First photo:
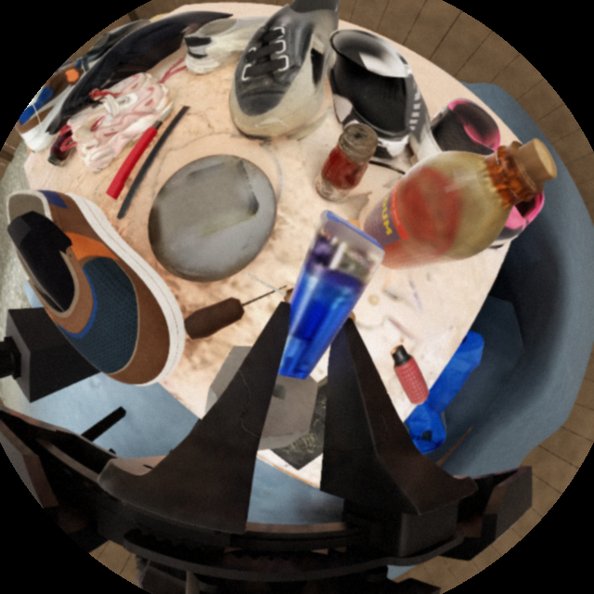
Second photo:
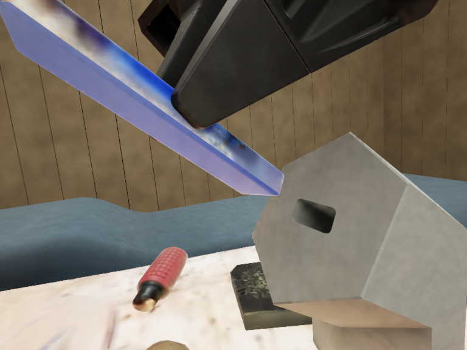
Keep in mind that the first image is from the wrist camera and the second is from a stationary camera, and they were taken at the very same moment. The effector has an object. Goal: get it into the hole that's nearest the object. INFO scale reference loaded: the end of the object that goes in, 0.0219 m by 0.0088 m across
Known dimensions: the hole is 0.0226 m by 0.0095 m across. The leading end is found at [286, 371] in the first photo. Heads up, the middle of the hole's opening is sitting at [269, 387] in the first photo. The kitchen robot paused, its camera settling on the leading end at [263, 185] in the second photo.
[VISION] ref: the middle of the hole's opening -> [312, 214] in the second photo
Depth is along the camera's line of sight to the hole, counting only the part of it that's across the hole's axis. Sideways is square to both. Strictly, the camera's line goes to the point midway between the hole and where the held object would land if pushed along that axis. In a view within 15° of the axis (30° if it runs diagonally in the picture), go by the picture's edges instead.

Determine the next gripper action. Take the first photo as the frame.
Swing the object's back end 4° right and 5° farther from the camera, pivoting on its leading end. Twist it 11° clockwise, as seen from its back end. Shift the object 3.2 mm left. Then guide it straight in.
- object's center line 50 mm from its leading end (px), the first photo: [321, 301]
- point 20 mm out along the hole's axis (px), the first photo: [280, 370]
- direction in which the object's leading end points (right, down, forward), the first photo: [-0.29, 0.74, 0.61]
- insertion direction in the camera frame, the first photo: [-0.38, 0.74, 0.56]
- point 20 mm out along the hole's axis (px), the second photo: [273, 193]
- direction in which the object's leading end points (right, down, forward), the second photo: [0.71, 0.48, 0.52]
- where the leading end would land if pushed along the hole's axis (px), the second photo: [307, 210]
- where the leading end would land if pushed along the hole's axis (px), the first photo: [273, 390]
